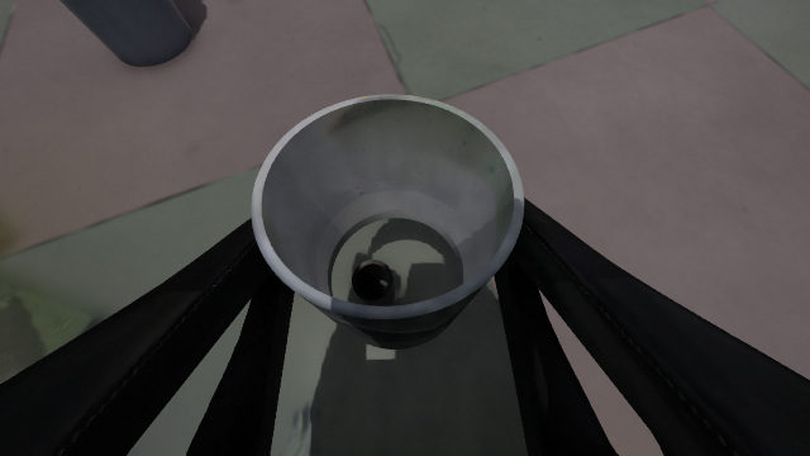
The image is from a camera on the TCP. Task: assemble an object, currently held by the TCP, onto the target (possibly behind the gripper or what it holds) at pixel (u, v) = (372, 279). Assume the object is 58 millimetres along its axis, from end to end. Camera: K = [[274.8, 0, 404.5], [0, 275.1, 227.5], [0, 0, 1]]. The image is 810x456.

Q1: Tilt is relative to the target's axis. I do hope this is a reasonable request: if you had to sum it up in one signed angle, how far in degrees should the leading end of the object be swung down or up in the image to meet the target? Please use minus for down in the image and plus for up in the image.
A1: +6.2°
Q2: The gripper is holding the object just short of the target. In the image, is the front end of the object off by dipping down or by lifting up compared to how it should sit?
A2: down
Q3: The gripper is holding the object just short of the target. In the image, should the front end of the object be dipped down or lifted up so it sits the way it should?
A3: up
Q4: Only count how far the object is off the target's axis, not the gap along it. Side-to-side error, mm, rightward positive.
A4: 10.8 mm
